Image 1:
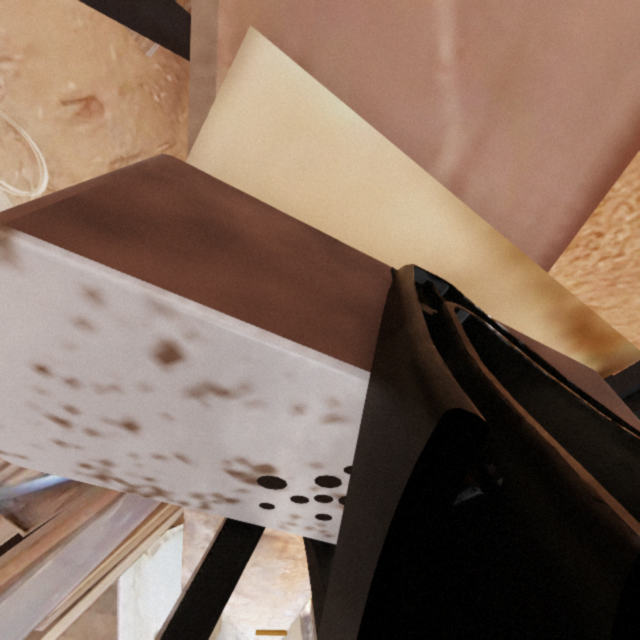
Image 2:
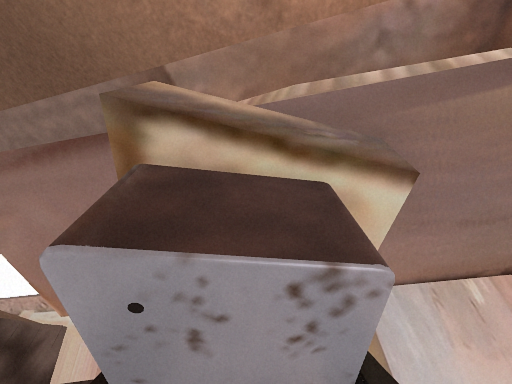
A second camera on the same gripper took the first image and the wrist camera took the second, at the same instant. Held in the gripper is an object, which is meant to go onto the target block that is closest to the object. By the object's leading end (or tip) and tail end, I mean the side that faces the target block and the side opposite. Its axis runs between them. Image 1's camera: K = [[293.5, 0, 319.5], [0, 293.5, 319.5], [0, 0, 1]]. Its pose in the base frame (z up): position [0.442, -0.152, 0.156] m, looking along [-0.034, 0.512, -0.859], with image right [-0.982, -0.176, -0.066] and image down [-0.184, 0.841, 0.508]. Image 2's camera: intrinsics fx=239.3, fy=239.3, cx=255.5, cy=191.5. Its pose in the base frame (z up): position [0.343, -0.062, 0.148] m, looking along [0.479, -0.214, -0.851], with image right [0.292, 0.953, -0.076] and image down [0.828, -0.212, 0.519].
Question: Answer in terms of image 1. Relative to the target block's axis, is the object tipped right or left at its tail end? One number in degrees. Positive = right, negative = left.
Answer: -1.2
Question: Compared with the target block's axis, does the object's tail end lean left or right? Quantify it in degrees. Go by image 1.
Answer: Left, 1.2°
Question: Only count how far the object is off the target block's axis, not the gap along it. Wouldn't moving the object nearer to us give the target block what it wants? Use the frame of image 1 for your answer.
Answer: No
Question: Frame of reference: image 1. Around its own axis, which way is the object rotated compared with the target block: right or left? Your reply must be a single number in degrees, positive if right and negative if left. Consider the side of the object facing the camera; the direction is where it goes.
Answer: -6.9
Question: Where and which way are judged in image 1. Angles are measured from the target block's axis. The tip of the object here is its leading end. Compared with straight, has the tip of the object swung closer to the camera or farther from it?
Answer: closer
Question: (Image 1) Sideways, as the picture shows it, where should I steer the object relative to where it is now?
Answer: Further right
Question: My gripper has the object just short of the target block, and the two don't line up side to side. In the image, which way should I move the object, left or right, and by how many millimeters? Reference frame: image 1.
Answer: Right, 3.6 mm
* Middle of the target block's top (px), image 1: x=360, y=345
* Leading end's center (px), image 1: x=349, y=358
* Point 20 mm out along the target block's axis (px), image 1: x=364, y=389
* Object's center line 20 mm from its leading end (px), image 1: x=350, y=420
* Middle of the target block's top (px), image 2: x=243, y=280
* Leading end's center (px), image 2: x=240, y=306
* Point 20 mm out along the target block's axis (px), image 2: x=236, y=324
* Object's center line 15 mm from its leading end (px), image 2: x=239, y=343
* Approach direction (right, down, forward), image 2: [0.08, -0.52, 0.85]
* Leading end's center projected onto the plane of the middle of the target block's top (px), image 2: x=243, y=286
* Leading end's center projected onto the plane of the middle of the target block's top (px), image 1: x=349, y=339
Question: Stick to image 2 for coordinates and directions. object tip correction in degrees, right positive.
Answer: 6.7
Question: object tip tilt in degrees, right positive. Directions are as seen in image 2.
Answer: -6.7
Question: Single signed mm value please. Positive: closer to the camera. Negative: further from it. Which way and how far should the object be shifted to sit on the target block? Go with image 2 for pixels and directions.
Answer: 4.4
